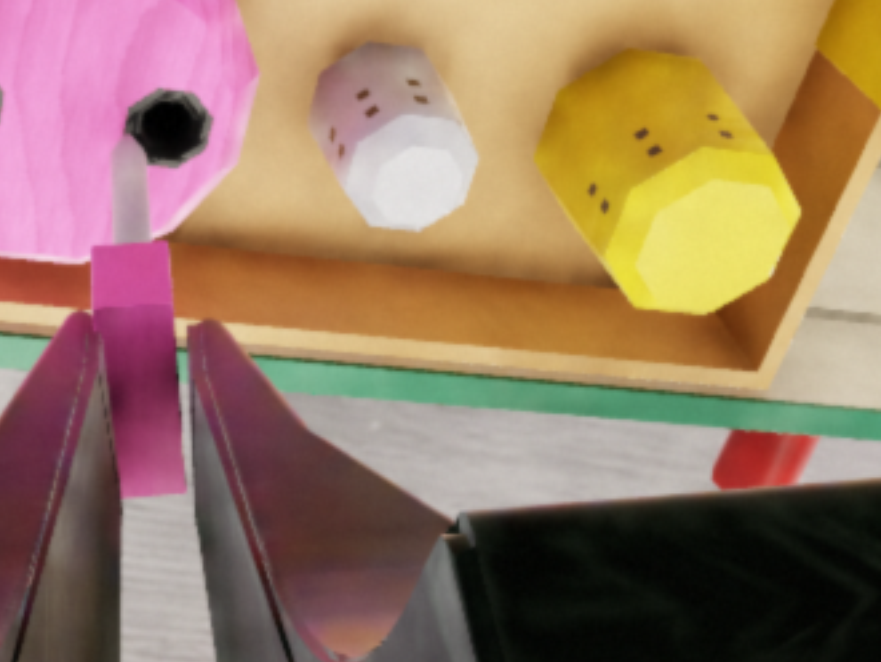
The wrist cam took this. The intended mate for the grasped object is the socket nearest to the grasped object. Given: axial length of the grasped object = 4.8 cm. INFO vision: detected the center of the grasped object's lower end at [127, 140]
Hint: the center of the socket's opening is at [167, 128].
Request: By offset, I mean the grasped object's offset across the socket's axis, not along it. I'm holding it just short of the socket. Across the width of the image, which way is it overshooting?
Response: To the left.

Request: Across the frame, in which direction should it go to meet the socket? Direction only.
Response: right
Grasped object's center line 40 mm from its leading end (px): [138, 352]
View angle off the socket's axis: 29 degrees
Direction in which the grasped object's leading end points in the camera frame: [-0.07, -0.56, 0.82]
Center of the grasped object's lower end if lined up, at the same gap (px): [169, 136]
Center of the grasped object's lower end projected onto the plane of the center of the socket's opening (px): [125, 132]
